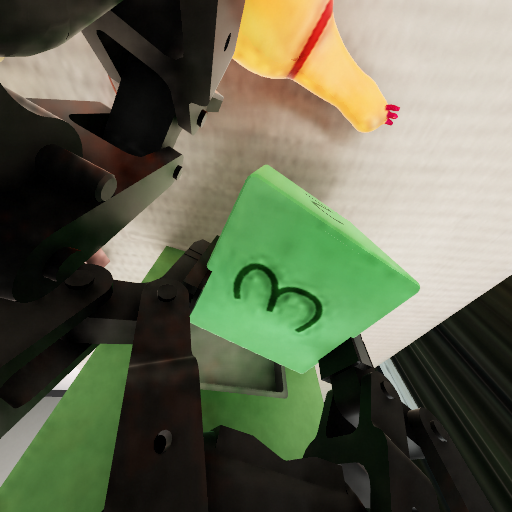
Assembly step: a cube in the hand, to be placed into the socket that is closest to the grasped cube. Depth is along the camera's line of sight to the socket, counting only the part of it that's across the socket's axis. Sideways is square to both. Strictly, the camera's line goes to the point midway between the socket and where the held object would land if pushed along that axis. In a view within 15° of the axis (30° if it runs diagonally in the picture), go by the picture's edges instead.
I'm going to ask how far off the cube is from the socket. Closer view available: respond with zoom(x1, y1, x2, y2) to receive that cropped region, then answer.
zoom(60, 190, 370, 500)
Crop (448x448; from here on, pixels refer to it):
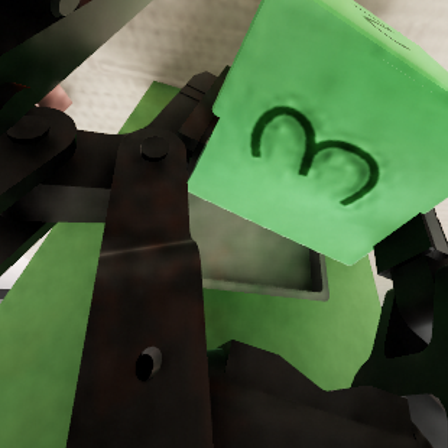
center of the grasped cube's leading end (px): [280, 161]
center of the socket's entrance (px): [252, 201]
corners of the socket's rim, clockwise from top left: [199, 132], [309, 161], [323, 293], [150, 272]
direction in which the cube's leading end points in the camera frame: [-0.51, 0.72, 0.47]
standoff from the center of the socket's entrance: 30.0 mm
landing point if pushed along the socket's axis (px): [258, 193]
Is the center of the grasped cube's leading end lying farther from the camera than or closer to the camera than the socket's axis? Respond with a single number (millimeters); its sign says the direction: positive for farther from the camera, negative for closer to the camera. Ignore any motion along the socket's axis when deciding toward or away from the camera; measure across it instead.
5.7
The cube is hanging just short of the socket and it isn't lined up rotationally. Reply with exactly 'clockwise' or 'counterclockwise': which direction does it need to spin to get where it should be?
counterclockwise
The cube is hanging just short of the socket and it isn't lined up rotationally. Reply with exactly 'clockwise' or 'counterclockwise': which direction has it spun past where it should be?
clockwise
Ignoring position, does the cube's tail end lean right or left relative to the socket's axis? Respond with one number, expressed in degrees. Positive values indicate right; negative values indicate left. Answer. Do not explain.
5
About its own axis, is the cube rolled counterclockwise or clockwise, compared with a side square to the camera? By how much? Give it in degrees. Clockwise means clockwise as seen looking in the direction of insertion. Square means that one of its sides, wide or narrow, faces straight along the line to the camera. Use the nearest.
22° counterclockwise
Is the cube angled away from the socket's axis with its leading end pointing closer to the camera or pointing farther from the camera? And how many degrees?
7° closer
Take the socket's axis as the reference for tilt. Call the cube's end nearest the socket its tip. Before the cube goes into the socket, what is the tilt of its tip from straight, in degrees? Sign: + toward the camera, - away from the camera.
+7°
